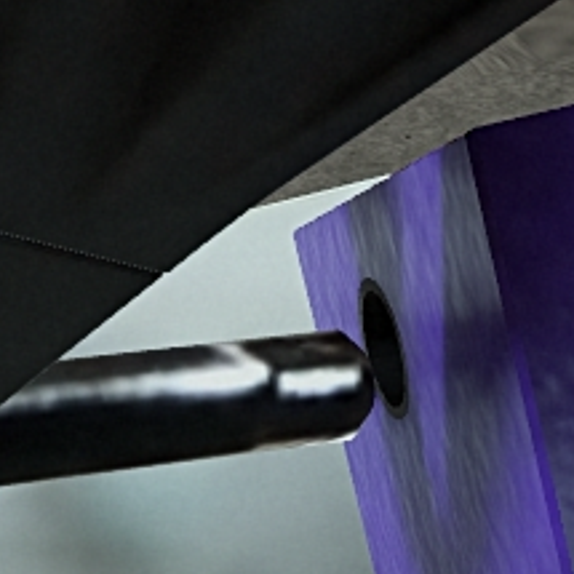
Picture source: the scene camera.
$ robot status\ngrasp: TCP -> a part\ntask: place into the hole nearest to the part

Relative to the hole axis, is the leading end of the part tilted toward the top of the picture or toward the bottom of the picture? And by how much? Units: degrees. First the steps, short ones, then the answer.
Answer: Leading end at (362, 382)
20 mm back along its center line: (146, 408)
If it were straight, that would be at (147, 438)
The difference has a component of 29.2 px toward the top of the picture
At about 11.61 px/mm, that's 29.2 / 11.61 = 2.5 mm
Its rear end leans asin(2.5 / 20) = 7° that way, so its leading end points toward the bottom of the picture
Answer: 7° down
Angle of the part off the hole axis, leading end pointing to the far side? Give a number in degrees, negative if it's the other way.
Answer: 7
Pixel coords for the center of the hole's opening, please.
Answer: (382, 349)
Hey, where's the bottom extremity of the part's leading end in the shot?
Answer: (368, 432)
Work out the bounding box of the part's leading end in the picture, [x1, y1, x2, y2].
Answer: [343, 333, 382, 431]
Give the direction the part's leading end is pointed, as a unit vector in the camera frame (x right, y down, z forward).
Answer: [0.94, -0.15, 0.29]
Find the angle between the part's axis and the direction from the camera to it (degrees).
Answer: 68
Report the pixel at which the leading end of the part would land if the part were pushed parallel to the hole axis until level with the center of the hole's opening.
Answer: (393, 374)
